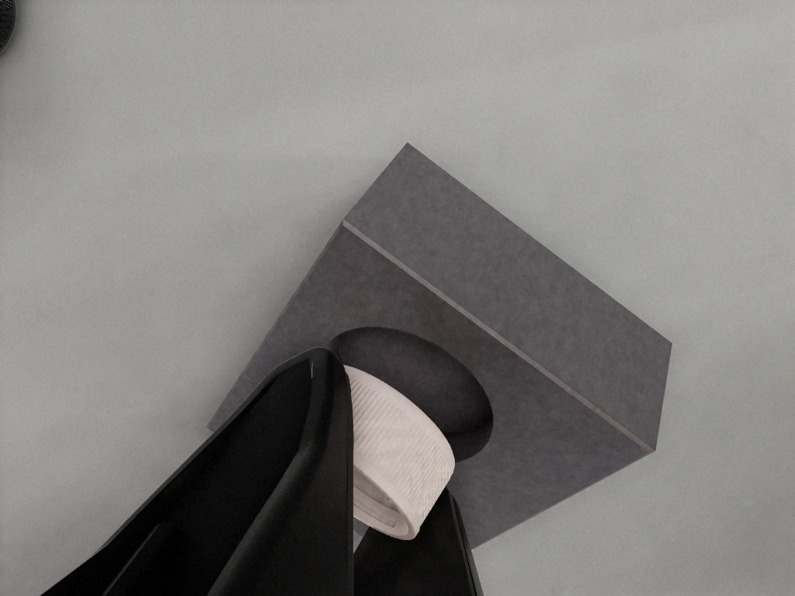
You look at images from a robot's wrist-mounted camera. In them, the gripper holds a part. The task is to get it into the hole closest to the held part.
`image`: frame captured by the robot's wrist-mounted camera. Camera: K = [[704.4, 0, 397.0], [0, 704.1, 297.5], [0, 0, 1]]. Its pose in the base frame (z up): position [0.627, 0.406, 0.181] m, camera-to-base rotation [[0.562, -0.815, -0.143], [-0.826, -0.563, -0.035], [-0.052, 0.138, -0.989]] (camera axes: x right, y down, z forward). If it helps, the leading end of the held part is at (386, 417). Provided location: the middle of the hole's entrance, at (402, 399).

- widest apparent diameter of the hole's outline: 188 px
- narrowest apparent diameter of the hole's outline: 117 px
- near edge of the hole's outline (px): (433, 343)
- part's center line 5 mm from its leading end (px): (369, 439)
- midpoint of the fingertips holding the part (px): (325, 461)
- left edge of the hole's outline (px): (320, 355)
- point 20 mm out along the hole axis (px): (356, 487)
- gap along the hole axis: 6.0 mm
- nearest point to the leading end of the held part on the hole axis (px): (389, 423)
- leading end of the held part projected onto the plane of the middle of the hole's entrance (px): (399, 393)

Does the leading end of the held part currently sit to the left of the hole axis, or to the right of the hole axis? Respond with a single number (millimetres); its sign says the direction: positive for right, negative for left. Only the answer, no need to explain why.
-1.0

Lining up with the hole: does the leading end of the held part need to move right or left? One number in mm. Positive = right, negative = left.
1.0

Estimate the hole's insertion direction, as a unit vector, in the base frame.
[0.60, 0.00, -0.80]

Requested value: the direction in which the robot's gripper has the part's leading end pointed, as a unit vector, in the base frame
[0.81, -0.09, -0.58]

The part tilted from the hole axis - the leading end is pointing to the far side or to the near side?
near side

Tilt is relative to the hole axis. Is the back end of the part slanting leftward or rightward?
It slants leftward.

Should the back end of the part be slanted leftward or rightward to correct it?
It should be slanted rightward.

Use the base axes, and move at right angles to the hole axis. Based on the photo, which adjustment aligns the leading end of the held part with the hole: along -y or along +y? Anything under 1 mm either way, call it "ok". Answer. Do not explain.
-y

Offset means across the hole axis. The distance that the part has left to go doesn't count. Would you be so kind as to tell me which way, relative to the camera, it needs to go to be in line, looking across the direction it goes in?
Away from the camera
